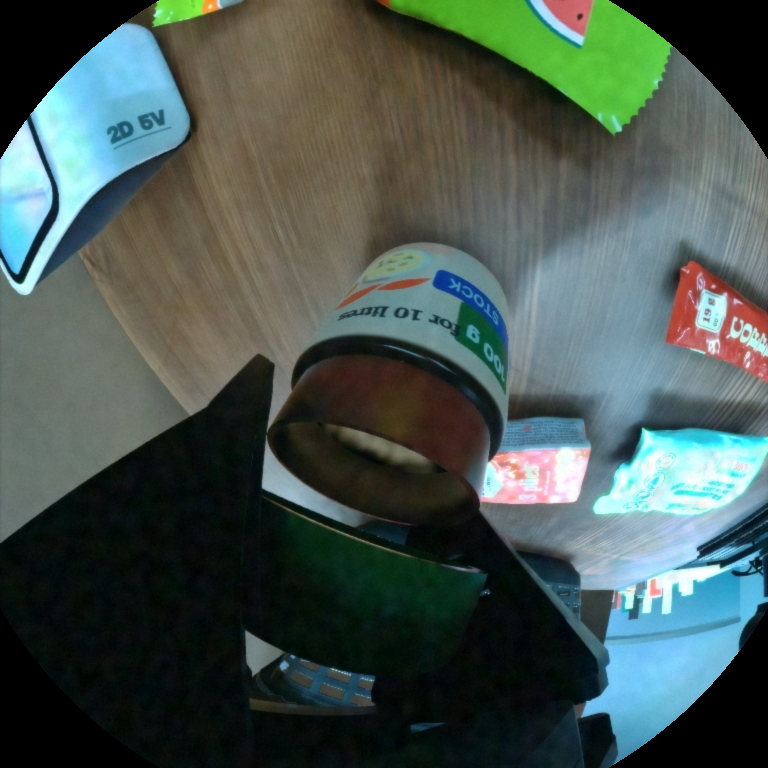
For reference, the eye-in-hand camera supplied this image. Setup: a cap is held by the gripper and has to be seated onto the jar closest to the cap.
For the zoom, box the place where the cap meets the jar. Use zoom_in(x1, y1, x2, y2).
zoom_in(200, 260, 600, 660)
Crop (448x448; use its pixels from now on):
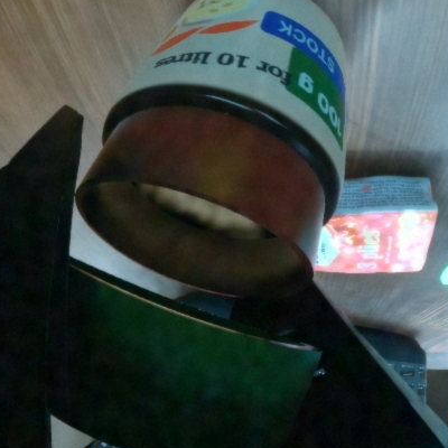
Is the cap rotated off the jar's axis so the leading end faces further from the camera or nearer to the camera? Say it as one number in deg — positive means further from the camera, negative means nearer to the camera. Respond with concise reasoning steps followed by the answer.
If it were straight, the cap would be seen about 79° from end-on
It's seen about 92° from end-on
Its tail end leans 92 - 79 = 13° further from the camera, so its leading end points nearer to the camera
Answer: -13
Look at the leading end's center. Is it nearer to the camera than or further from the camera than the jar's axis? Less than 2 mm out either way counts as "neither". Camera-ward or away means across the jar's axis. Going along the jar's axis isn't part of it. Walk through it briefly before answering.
Leading end at x=167, y=300, jar at x=187, y=253
Gap along the axis ≈ 13.0 mm
Pushed straight on, it lands at x=187, y=249
Its miss has a component of 4.1 px nearer to the camera
Scale that way ≈ 1.44 px/mm
Offset = 4.1 / 1.44 = 2.8 mm
Answer: Nearer
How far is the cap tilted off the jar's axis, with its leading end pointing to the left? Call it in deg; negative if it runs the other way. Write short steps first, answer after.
Leading end at x=167, y=300
20 mm back along its center line: x=134, y=381
If it were straight, that would be at x=133, y=385
The difference has a component of 0.4 px to the left
At about 4.88 px/mm, that's 0.4 / 4.88 = 0.1 mm
Its tail end leans asin(0.1 / 20) = 0° that way
Answer: 0
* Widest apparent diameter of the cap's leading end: 325 px
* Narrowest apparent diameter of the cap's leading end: 19 px
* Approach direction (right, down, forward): [0.31, -0.72, 0.62]
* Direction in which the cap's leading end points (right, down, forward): [0.34, -0.83, 0.43]
